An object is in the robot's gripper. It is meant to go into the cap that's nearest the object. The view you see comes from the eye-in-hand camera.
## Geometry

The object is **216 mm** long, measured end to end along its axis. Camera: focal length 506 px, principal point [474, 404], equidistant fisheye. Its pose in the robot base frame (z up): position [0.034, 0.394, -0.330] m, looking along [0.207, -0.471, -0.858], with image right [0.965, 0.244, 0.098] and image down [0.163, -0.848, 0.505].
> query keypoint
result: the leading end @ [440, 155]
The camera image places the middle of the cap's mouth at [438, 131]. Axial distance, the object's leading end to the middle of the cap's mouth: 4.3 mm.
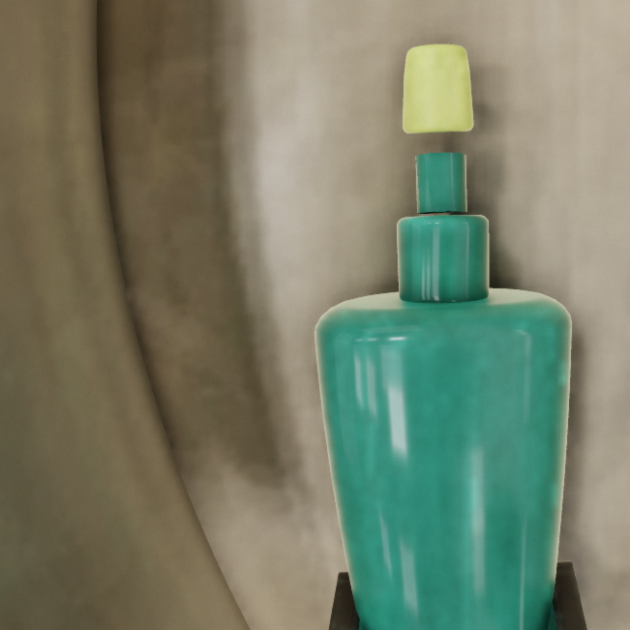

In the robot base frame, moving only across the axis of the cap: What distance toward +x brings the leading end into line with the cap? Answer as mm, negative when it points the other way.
0
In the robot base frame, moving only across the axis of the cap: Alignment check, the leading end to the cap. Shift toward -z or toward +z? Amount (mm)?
Unclear from this view: somewhere between 3 mm -z and 19 mm +z. A closer look or another angle would help.
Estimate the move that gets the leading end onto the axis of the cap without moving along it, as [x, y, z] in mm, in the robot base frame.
[-0.3, -0.1, 1.8]
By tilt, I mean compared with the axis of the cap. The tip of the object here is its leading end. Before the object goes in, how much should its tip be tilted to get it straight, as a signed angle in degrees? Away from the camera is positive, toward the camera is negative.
-10.6°
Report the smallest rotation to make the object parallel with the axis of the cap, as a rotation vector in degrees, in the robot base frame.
[10, 3, 1]
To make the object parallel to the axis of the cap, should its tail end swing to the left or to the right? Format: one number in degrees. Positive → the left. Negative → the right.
-0.3
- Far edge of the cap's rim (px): [438, 131]
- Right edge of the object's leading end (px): [465, 155]
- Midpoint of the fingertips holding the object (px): [455, 584]
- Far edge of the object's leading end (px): [440, 158]
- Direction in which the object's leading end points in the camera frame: [-0.02, -0.94, -0.35]
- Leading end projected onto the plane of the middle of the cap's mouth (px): [440, 131]
